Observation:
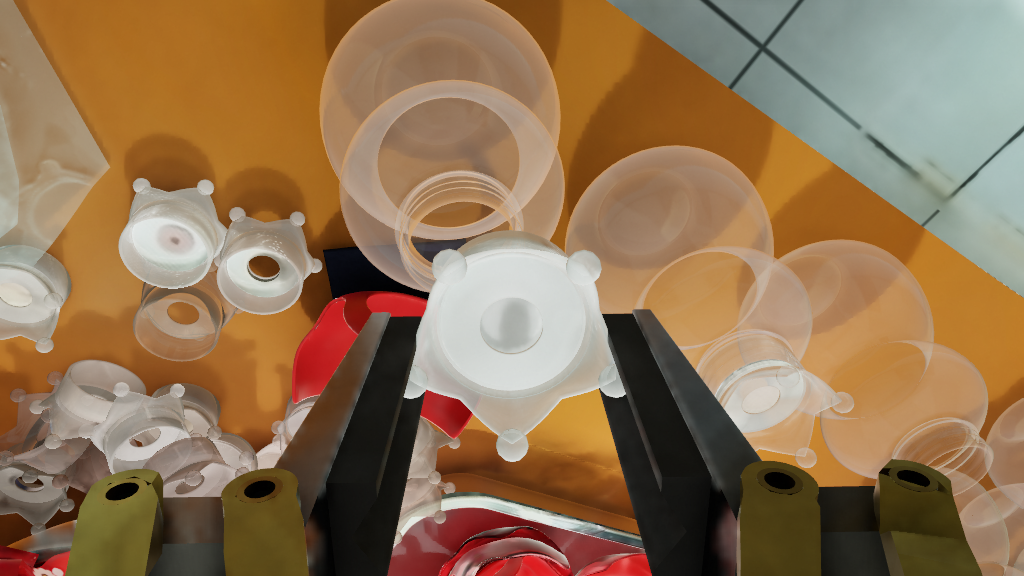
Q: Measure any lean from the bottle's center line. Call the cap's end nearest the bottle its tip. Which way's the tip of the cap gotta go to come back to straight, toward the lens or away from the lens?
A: Toward
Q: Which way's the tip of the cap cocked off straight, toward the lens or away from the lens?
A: Away
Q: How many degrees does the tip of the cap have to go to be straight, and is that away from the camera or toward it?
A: 14.5°, toward the camera
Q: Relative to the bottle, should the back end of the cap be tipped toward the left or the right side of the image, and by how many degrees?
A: Toward the right side, 3.0 degrees
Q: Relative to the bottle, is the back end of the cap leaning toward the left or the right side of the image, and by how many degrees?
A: Toward the left side, 3.0 degrees
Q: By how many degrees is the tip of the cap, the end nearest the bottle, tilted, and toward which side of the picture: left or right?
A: 3.0° to the right
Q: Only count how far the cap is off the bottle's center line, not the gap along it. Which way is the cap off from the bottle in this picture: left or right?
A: right
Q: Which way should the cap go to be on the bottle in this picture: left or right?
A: left
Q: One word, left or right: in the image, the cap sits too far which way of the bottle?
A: right
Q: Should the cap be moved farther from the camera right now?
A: Yes
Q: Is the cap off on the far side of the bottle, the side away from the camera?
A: No
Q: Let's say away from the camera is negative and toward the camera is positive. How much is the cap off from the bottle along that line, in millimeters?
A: +4 mm
